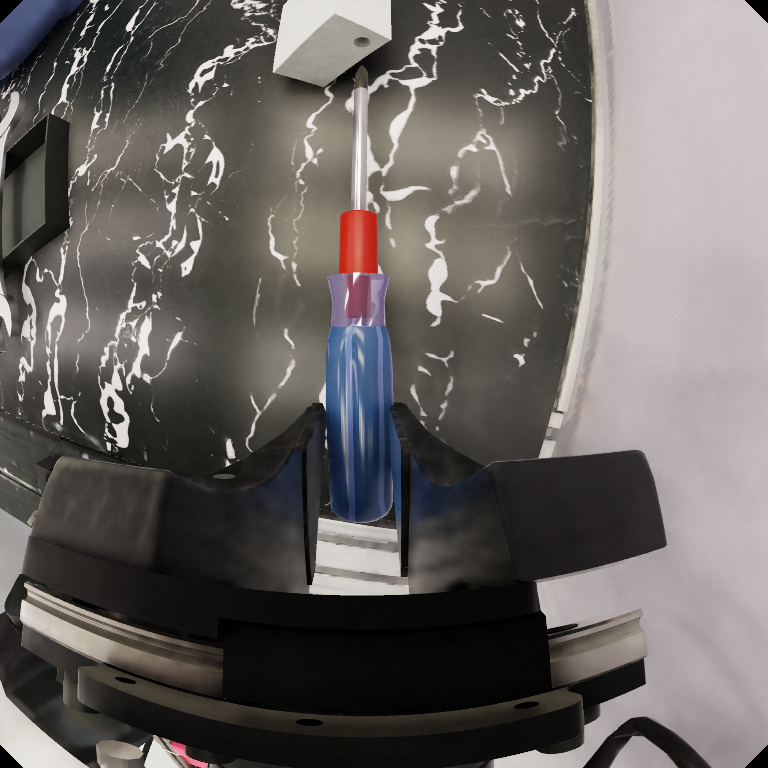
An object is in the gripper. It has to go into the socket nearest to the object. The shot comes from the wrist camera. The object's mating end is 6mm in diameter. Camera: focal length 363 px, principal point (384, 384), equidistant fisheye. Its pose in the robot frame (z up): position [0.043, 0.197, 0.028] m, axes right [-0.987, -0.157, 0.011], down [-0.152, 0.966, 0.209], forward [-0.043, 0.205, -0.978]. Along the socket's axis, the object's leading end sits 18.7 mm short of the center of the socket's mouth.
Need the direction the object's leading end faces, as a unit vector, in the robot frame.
[0.16, -0.99, -0.05]
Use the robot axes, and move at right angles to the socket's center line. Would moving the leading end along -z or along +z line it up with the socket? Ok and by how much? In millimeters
-z, 3 mm
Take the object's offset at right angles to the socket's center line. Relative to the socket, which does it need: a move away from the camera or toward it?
away
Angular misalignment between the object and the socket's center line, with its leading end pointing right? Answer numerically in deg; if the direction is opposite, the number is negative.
0.4
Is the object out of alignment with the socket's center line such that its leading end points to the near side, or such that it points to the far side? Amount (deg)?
far side, 2.7 deg
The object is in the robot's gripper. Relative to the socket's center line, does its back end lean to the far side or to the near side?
near side
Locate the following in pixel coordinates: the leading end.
(361, 66)
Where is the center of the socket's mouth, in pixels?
(362, 42)
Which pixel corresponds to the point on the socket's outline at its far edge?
(361, 47)
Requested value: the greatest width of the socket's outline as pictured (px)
18 px
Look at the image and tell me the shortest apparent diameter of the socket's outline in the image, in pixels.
10 px
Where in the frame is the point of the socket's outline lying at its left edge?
(353, 42)
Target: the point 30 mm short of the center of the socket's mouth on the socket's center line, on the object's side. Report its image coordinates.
(361, 87)
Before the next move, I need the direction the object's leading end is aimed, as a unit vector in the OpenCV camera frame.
[0.00, -0.99, -0.16]
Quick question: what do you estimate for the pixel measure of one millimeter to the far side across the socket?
1.2
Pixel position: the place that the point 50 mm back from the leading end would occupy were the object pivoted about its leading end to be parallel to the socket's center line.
(360, 156)
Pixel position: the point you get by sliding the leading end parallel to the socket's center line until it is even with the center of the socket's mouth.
(362, 39)
